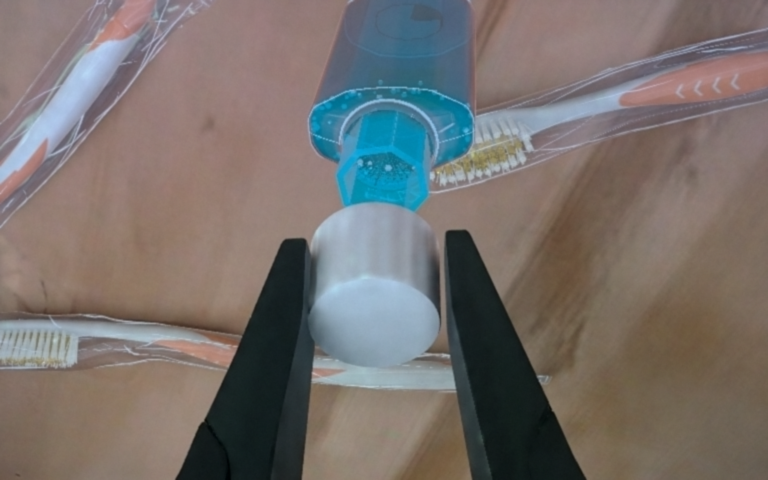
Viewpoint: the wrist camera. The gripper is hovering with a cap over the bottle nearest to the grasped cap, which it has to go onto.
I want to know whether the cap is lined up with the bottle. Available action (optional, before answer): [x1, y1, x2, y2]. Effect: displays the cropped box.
[250, 90, 550, 390]
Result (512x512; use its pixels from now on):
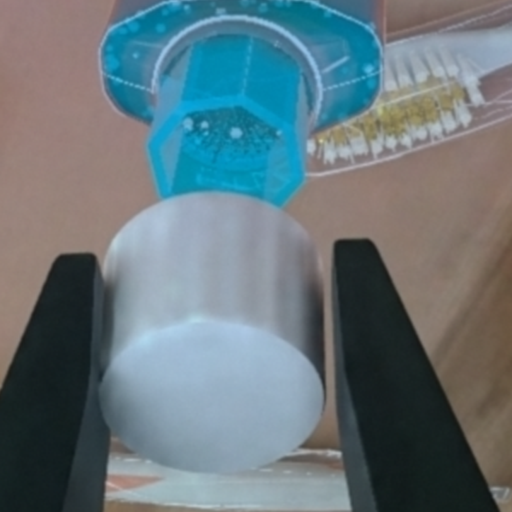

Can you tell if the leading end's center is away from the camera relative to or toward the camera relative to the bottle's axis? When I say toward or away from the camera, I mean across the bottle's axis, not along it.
away

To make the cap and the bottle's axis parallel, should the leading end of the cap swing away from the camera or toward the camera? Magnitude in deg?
away, 6 deg

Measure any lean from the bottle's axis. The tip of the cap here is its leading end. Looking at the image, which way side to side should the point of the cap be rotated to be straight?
Right

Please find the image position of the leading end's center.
(213, 274)

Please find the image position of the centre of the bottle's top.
(226, 163)

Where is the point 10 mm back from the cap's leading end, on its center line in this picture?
(212, 342)

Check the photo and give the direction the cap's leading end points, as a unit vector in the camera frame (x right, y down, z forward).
[0.00, -0.67, 0.74]

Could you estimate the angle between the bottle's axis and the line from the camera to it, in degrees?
32 deg

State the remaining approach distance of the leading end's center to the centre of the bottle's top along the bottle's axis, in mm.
14.7 mm

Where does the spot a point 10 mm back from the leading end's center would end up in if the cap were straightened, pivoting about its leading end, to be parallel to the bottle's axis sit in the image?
(204, 333)

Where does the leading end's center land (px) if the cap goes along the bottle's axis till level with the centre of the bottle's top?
(225, 197)

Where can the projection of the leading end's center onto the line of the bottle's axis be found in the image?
(214, 238)
